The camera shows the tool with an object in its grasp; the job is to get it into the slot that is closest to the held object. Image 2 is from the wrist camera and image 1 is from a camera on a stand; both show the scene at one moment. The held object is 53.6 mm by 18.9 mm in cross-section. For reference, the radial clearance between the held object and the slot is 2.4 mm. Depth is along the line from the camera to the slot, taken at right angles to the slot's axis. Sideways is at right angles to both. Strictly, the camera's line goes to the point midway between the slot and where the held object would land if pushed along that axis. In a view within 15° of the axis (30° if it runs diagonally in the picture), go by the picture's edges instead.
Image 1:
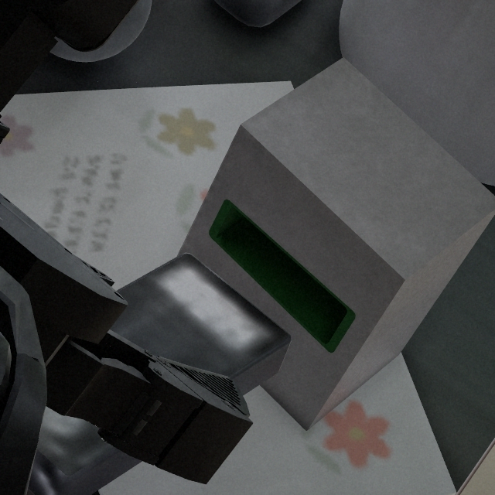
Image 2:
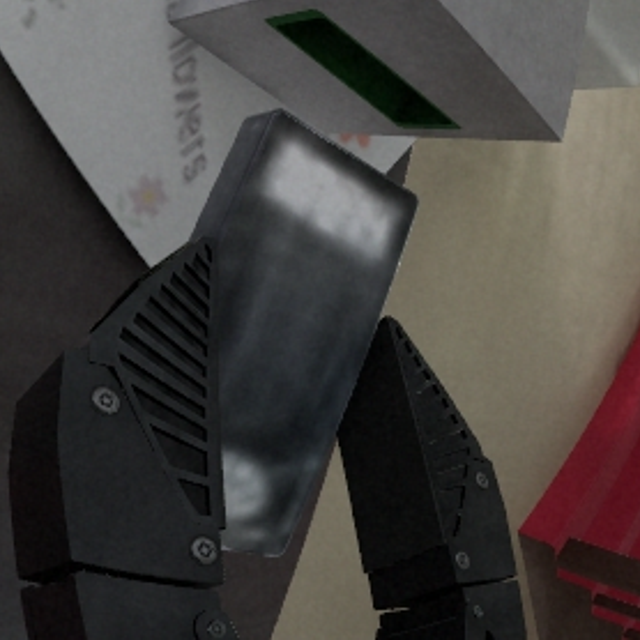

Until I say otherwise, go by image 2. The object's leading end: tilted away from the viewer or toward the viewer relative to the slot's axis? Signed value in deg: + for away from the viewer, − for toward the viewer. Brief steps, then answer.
If it were straight, the object would be seen about 75° from end-on
It's seen about 70° from end-on
Its back end leans 75 - 70 = 5° toward the viewer, so its leading end points away from the viewer
Answer: +5

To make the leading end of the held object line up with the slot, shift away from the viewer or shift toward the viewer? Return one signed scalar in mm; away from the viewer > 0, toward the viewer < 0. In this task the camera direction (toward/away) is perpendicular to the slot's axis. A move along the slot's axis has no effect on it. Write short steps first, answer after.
Image 2: leading end at (337, 156), slot at (369, 77)
Image 1: leading end at (235, 307), slot at (280, 273)
Let g be the gap along the axis, d the offset away from image 2's camera, and s the offset to the right in image 2
s ≈ -0.1 mm
In image 2 it looks 23.5 mm out along the axis: 0.92 g + 0.39 d = 23.5
In image 1 it looks 0.3 mm across the axis (down is positive): 0.83 d + 0.55 s = 0.3
Solving: g = 25.4 mm, d = 0.4 mm
Answer: -0.4

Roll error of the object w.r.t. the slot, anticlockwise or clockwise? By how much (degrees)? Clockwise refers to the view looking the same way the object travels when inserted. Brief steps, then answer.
Across its leading end, its midline runs from (264, 107) to (400, 197)
Matched to the slot, that would run from (272, 105) to (391, 197)
So it's rolled about 8° anticlockwise
Answer: anticlockwise, 8°
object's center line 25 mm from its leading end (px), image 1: (187, 336)
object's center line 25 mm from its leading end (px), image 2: (305, 238)
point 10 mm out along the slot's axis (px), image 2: (357, 107)
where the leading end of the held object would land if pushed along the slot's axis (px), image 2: (368, 77)
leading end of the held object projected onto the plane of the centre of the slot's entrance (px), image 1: (280, 274)

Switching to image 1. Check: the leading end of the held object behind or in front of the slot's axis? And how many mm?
behind, 0.4 mm
